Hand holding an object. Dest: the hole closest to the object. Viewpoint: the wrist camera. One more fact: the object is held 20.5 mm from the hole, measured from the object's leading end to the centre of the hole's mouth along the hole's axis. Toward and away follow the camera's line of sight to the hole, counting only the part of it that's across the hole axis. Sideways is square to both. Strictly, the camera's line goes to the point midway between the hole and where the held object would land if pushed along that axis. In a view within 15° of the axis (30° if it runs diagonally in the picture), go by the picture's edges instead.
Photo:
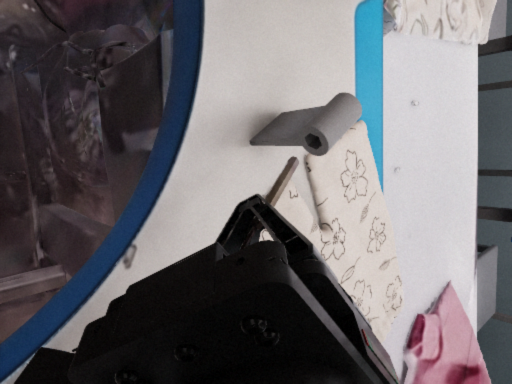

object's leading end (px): (294, 159)
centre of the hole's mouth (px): (313, 141)
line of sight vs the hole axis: 49°
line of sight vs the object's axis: 51°
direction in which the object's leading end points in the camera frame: [0.45, -0.73, 0.52]
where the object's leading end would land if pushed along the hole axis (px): (314, 139)
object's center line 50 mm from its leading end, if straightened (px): (238, 216)
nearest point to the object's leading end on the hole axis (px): (293, 161)
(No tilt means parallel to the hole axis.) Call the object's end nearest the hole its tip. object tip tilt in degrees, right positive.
-11
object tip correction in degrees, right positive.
11
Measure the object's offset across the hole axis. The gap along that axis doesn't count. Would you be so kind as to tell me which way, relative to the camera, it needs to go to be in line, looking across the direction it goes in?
Away from the camera
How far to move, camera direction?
1.7 mm away from the camera.
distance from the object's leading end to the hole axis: 1.7 mm
